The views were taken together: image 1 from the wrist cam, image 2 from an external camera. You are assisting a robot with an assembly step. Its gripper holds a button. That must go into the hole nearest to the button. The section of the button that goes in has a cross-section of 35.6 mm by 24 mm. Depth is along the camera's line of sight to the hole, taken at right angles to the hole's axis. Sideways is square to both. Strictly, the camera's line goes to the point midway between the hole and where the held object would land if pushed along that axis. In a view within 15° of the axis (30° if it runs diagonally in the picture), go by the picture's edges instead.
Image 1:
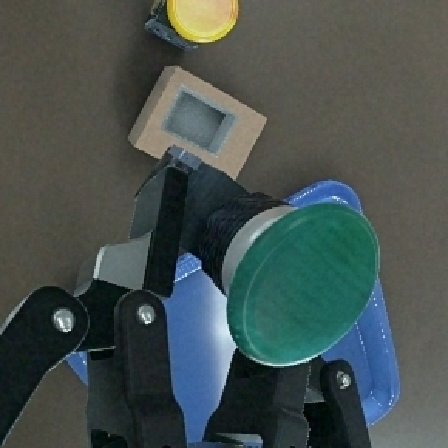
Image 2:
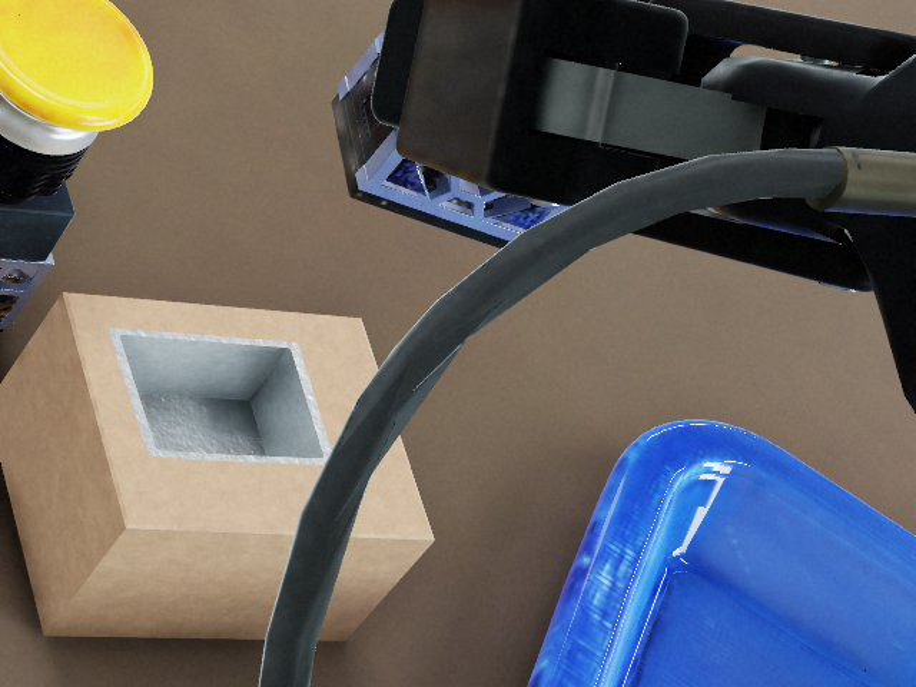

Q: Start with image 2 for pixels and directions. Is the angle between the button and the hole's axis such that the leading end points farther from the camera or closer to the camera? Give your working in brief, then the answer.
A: If it were straight, the button would be seen about 52° from end-on
It's seen about 56° from end-on
Its rear end leans 56 - 52 = 4° farther from the camera, so its leading end points closer to the camera
So: Closer

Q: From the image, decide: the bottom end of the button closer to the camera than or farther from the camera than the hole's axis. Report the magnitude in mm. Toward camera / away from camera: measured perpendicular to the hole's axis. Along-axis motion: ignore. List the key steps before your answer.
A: Image 2: leading end at [425, 181], hole at [223, 397]
Image 1: leading end at [186, 196], hole at [199, 122]
Let g be the gap along the axis, d the offset away from image 2's camera, and s the offset to the right in image 2
s ≈ 5.1 mm
In image 2 it looks 48.7 mm out along the axis: 0.72 g + 0.69 d = 48.7
In image 1 it looks 27.2 mm across the axis (down is positive): -0.62 d + 0.78 s = 27.2
Solving: g = 103.5 mm, d = -37.5 mm
So: Closer, 37.5 mm

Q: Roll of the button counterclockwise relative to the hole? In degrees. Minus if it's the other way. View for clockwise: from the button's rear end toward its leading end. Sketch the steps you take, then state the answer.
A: Across its leading end, its midline runs from [335, 149] to [511, 212]
Matched to the hole, that would run from [339, 164] to [507, 197]
So it's rolled about 11° clockwise
So: -11

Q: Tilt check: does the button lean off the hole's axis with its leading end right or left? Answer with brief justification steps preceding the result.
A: Leading end at [425, 181]
10 mm back along its center line: [458, 142]
If it were straight, that would be at [454, 143]
The difference has a component of 2.3 px right
At about 6.12 px/mm, that's 2.3 / 6.12 = 0.4 mm
Its rear end leans asin(0.4 / 10) = 2° that way, so its leading end points left
So: Left
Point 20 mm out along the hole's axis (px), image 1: [209, 125]
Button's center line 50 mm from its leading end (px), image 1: [250, 248]
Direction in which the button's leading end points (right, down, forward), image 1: [-0.43, -0.25, 0.87]
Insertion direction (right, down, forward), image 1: [-0.34, -0.24, 0.91]
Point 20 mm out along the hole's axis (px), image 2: [268, 338]
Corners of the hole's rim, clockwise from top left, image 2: [119, 334], [290, 348], [325, 460], [152, 450]
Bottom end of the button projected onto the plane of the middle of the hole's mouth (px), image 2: [159, 523]
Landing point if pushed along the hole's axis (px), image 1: [145, 150]
